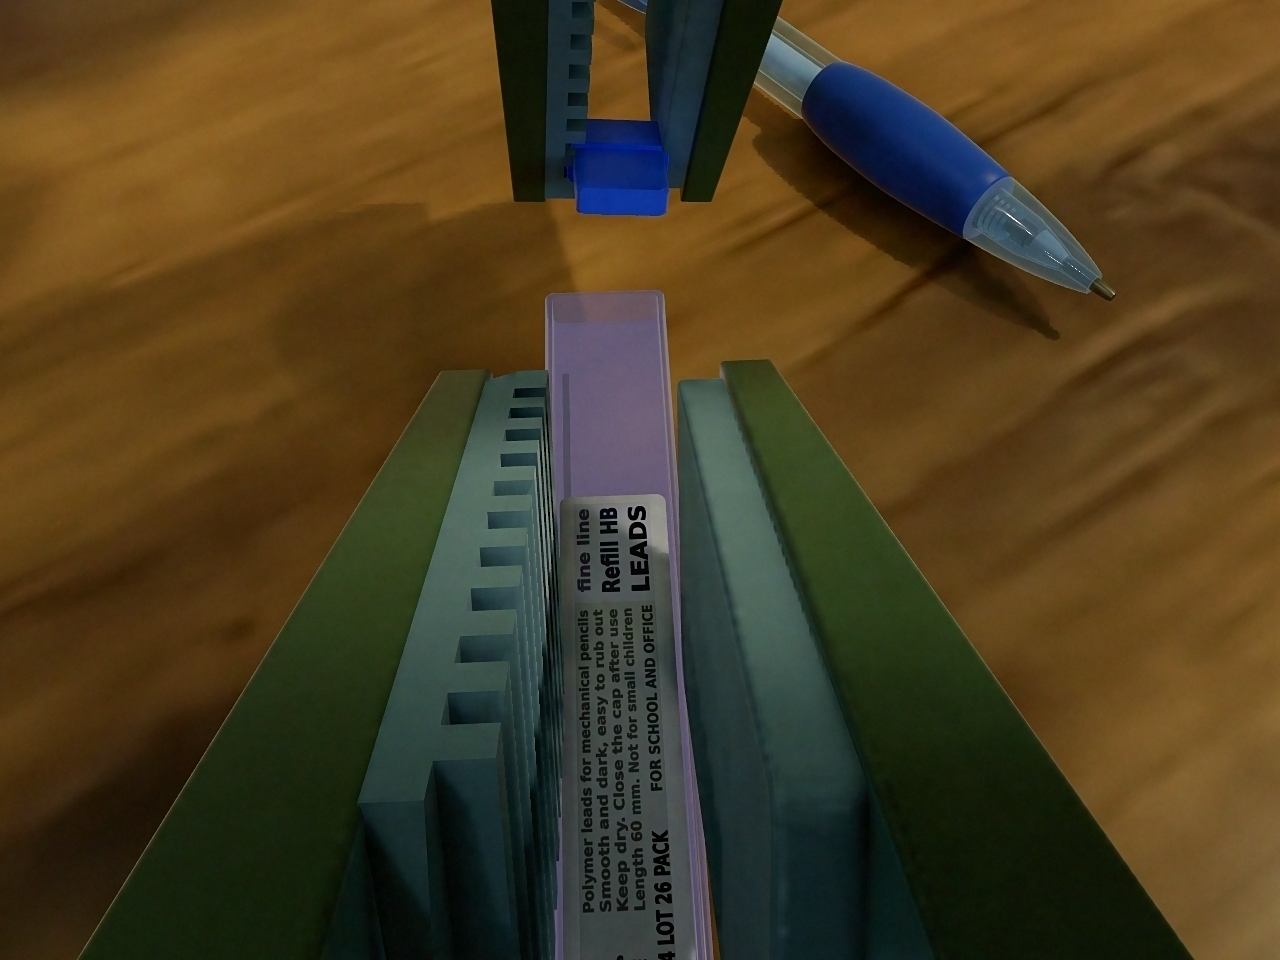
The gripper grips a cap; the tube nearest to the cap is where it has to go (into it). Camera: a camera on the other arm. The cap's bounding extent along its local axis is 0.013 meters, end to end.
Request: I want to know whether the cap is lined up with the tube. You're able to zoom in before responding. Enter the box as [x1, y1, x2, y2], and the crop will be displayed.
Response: [450, 0, 820, 370]
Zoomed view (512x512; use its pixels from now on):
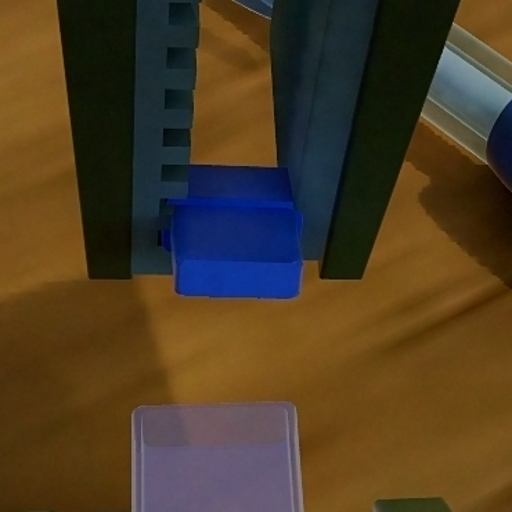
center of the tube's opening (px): (214, 427)
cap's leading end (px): (238, 279)
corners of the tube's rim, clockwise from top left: (140, 410), (287, 404), (287, 443), (144, 448)
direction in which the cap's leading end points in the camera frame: [0.08, 0.71, -0.70]
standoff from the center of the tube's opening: 17 mm
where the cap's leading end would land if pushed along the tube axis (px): (247, 454)
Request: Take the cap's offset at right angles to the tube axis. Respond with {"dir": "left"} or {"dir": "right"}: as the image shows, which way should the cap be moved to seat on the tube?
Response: {"dir": "left"}
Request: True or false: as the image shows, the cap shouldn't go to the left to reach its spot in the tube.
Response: False
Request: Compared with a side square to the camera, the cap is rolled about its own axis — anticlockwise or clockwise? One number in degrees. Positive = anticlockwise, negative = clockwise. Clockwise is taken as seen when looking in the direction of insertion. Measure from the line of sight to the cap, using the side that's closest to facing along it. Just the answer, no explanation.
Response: 9.9
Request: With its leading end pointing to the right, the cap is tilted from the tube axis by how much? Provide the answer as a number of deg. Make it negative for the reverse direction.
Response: 1.9
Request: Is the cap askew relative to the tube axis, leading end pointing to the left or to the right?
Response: right
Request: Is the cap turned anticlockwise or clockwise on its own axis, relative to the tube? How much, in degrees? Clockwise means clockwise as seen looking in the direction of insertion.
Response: anticlockwise, 5.7°
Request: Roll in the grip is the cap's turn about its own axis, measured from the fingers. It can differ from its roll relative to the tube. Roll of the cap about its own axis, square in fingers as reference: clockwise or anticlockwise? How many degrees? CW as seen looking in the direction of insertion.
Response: anticlockwise, 1.2°
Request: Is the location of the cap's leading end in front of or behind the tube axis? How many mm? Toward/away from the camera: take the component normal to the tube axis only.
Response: behind, 3 mm
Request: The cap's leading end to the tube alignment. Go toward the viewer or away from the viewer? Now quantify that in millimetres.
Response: toward, 3 mm
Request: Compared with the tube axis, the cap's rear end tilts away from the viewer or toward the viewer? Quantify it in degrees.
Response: away, 11.3°
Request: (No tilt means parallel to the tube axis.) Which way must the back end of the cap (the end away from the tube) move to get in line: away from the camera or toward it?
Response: Toward it
